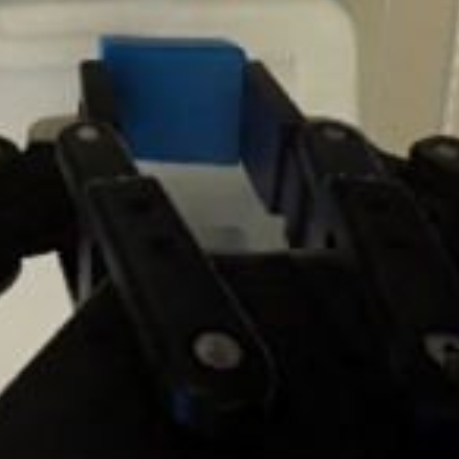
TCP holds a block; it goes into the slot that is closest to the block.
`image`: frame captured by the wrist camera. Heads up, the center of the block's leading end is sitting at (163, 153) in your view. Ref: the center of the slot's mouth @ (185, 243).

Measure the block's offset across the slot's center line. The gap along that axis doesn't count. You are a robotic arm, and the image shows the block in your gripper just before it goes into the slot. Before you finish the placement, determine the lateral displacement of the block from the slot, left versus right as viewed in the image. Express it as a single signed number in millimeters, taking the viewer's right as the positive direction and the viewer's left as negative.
-6.7 mm
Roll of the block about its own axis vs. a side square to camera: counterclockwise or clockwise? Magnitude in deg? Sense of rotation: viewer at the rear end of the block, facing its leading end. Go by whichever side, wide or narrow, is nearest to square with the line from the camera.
Counterclockwise, 4°
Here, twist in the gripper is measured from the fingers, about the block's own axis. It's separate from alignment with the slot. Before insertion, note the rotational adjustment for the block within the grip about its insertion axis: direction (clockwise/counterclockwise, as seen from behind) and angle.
Counterclockwise, 7°
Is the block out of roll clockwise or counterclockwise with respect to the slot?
Clockwise
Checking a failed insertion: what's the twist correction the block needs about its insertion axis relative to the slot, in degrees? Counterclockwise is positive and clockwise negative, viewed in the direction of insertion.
8°
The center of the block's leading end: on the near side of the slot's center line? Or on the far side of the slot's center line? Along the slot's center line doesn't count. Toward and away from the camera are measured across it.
Far side
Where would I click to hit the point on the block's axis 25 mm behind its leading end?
(167, 59)
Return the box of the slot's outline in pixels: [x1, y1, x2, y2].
[109, 225, 267, 262]
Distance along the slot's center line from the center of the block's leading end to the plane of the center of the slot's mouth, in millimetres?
21.9 mm
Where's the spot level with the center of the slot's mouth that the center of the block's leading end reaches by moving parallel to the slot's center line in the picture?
(159, 231)
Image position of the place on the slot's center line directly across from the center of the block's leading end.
(189, 162)
